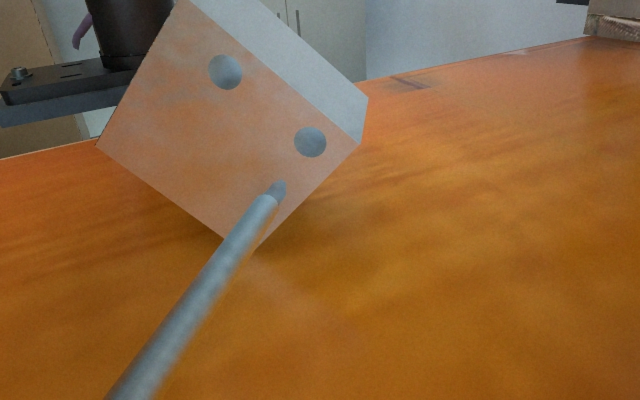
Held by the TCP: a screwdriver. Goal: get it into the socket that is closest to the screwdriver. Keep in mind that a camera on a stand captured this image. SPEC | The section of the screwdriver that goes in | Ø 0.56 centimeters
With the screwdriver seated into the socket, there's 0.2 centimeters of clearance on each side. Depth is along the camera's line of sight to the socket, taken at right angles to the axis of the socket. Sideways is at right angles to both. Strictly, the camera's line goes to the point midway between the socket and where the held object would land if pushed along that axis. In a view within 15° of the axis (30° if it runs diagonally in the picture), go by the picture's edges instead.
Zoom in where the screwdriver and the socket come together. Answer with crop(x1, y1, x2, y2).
crop(200, 80, 370, 250)
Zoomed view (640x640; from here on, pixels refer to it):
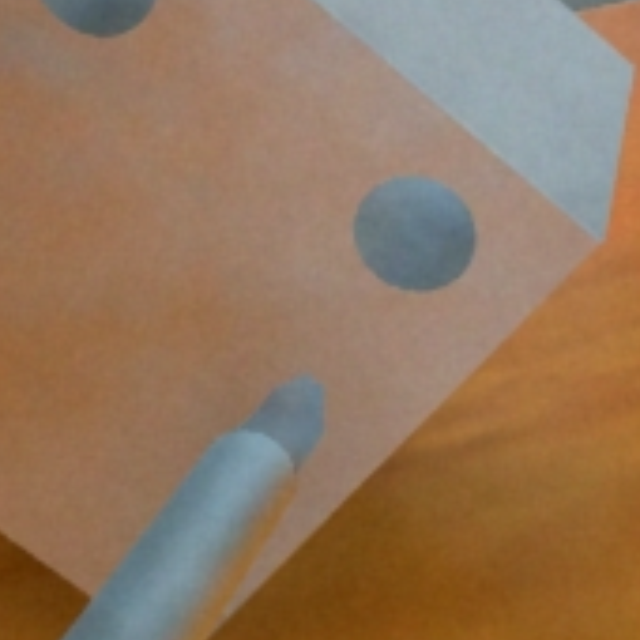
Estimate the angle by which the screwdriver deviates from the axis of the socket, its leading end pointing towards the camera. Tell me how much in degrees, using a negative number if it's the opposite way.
-4
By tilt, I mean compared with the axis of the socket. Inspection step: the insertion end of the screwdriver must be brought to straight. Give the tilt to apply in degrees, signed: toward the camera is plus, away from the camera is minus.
4°
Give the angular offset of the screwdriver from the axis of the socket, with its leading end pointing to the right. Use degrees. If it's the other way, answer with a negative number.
+5
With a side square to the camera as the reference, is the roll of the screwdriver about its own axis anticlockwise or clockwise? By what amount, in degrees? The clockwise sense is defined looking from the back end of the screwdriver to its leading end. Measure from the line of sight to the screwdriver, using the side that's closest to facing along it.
7° clockwise
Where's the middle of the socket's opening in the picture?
(414, 234)
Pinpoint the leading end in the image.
(311, 385)
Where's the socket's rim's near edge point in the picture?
(438, 181)
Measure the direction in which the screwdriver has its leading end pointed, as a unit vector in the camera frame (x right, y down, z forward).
[0.20, -0.43, 0.88]
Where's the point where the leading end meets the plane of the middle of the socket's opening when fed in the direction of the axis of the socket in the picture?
(384, 225)
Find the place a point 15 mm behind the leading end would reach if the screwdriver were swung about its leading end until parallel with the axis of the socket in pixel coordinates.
(252, 513)
